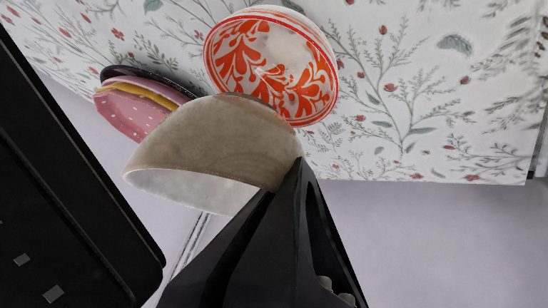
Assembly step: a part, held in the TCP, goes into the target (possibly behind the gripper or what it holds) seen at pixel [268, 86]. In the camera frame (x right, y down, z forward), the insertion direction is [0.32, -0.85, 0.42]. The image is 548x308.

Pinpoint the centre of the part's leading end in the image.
(244, 118)
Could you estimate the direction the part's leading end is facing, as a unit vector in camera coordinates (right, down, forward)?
[0.16, -0.90, 0.41]
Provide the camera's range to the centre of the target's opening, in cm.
19.5 cm
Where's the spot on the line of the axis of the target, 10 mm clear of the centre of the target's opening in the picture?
(264, 95)
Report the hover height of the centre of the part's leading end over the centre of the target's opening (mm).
36.2 mm
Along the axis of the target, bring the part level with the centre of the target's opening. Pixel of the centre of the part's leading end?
(260, 84)
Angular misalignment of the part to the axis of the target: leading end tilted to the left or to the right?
left
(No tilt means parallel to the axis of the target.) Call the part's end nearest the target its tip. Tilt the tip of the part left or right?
Right
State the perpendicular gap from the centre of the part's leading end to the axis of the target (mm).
6.8 mm
